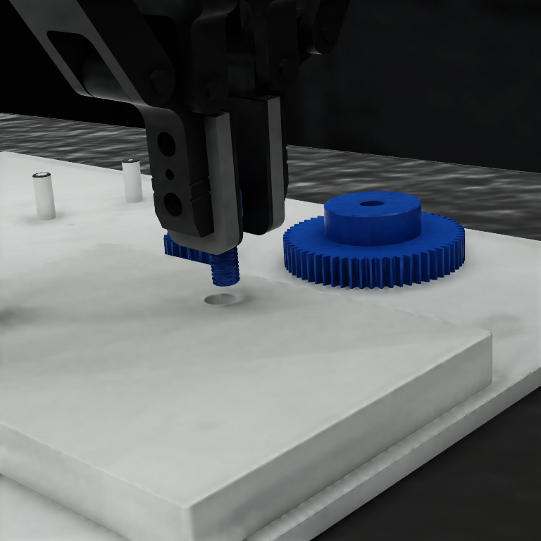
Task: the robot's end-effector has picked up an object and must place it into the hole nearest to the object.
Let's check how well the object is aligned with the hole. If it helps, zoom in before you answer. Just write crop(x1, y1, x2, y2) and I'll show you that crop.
crop(190, 240, 290, 340)
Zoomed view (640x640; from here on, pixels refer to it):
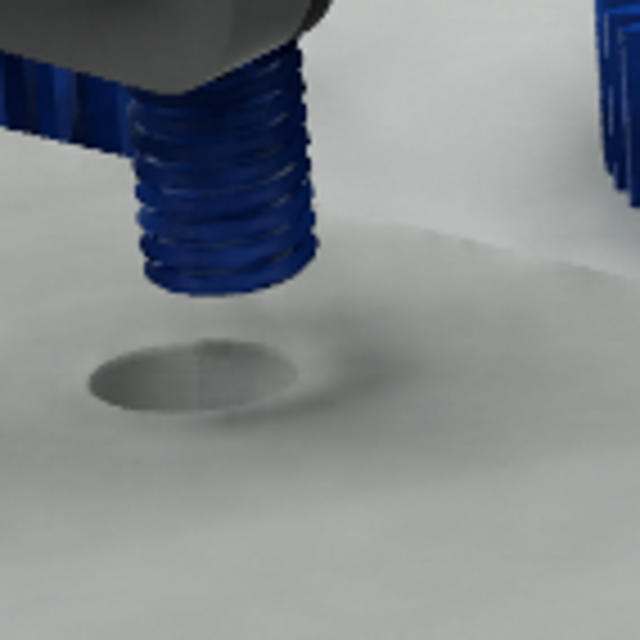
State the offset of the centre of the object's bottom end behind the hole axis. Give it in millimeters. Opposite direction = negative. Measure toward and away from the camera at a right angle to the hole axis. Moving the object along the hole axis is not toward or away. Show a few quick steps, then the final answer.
Leading end at (230, 259), hole at (194, 372)
Gap along the axis ≈ 4.3 mm
Pushed straight in, it lands at (237, 352)
Its miss has a component of 16.2 px away from the viewer
Scale that way ≈ 7.55 px/mm
Offset = 16.2 / 7.55 = 2.1 mm
=> 2.1
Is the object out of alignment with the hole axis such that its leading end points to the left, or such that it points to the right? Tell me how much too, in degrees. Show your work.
Leading end at (230, 259)
10 mm back along its center line: (211, 48)
If it were straight, that would be at (213, 40)
The difference has a component of 2.0 px to the left
At about 23.22 px/mm, that's 2.0 / 23.22 = 0.1 mm
Its top leans asin(0.1 / 10) = 1° that way, so its leading end points to the right
=> 1 degree right
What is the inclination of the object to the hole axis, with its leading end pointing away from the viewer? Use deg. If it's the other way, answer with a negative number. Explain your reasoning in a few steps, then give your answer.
Leading end at (230, 259)
10 mm back along its center line: (211, 48)
If it were straight, that would be at (213, 40)
The difference has a component of 6.6 px toward the viewer
At about 6.64 px/mm, that's 6.6 / 6.64 = 1.0 mm
Its top leans asin(1.0 / 10) = 6° that way, so its leading end points away from the viewer
=> 6
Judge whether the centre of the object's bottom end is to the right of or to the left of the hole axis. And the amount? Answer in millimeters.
1.9 mm right
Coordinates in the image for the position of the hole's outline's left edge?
(90, 380)
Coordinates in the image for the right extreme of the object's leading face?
(320, 252)
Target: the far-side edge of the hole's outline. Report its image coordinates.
(191, 338)
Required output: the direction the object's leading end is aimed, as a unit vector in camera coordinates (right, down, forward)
[0.06, 0.91, 0.40]
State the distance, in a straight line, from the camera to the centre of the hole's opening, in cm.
30.1 cm
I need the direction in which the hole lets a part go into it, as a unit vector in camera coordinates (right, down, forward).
[0.06, 0.95, 0.31]
